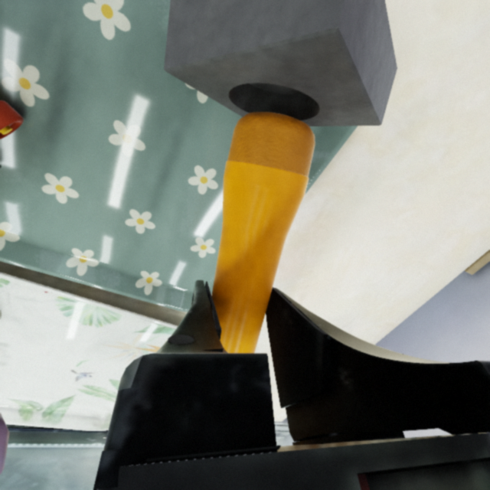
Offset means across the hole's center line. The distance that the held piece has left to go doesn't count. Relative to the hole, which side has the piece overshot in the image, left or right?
Right
